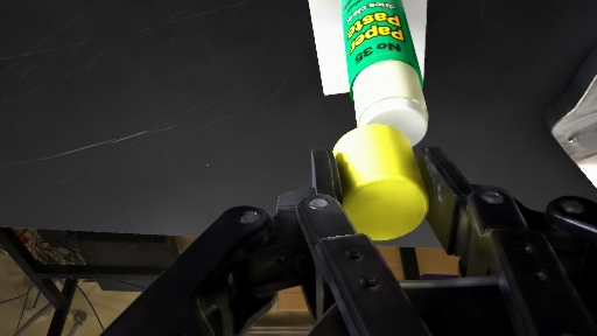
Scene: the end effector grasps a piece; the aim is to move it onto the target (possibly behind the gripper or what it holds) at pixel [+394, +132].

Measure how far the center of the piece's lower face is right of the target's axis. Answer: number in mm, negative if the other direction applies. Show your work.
Leading end at (371, 157), target at (394, 132)
Gap along the axis ≈ 7.0 mm
Pushed straight on, it lands at (369, 143)
Its miss has a component of 26.2 px left
Scale that way ≈ 2.66 px/mm
Offset = 26.2 / 2.66 = 9.8 mm
Answer: -9.8
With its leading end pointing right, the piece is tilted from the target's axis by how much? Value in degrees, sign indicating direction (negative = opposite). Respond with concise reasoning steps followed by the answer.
Leading end at (371, 157)
20 mm back along its center line: (379, 193)
If it were straight, that would be at (377, 200)
The difference has a component of 3.7 px right
At about 2.91 px/mm, that's 3.7 / 2.91 = 1.3 mm
Its rear end leans asin(1.3 / 20) = 4° that way, so its leading end points left
Answer: -4
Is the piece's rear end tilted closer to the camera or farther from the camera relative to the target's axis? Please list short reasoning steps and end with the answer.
If it were straight, the piece would be seen about 50° from end-on
It's seen about 39° from end-on
Its rear end leans 50 - 39 = 11° closer to the camera, so its leading end points farther from the camera
Answer: Closer
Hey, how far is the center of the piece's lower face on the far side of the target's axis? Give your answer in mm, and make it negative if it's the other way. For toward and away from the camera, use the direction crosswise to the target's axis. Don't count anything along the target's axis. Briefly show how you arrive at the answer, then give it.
Leading end at (371, 157), target at (394, 132)
Gap along the axis ≈ 7.0 mm
Pushed straight on, it lands at (369, 143)
Its miss has a component of 7.1 px farther from the camera
Scale that way ≈ 1.77 px/mm
Offset = 7.1 / 1.77 = 4.0 mm
Answer: 4.0
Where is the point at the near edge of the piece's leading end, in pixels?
(365, 125)
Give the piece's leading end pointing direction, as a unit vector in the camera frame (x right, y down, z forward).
[-0.02, -0.63, 0.77]
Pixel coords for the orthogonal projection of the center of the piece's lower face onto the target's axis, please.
(396, 145)
